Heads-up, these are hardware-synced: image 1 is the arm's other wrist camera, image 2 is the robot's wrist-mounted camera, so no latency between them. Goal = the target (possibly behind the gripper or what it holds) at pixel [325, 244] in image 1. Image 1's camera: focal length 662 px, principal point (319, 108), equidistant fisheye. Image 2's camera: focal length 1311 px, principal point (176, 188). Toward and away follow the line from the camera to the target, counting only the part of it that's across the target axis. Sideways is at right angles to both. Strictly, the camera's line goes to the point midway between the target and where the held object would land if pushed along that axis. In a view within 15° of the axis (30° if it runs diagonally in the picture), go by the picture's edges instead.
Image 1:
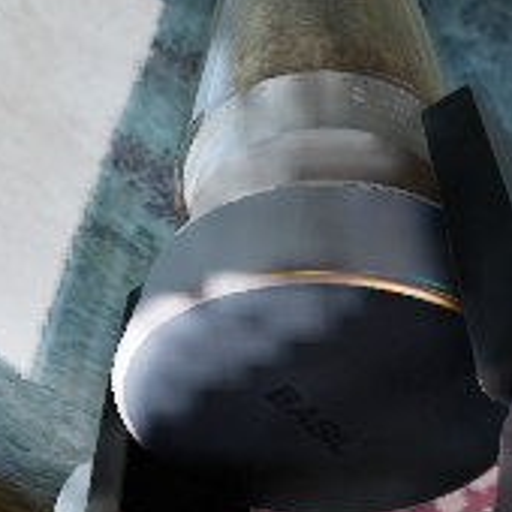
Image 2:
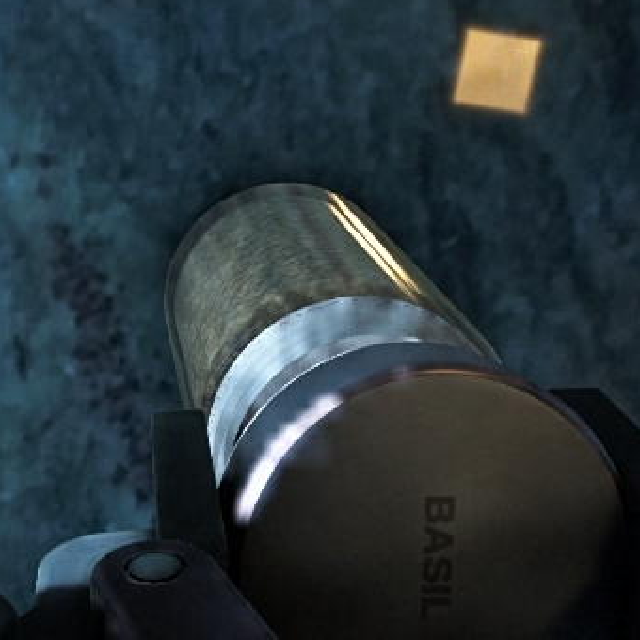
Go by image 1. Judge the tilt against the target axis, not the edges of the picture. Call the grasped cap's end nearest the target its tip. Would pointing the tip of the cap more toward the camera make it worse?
No
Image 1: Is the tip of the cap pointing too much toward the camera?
No
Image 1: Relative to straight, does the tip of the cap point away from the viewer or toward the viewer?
away
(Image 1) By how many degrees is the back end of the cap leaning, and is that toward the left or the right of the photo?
2°, toward the left.
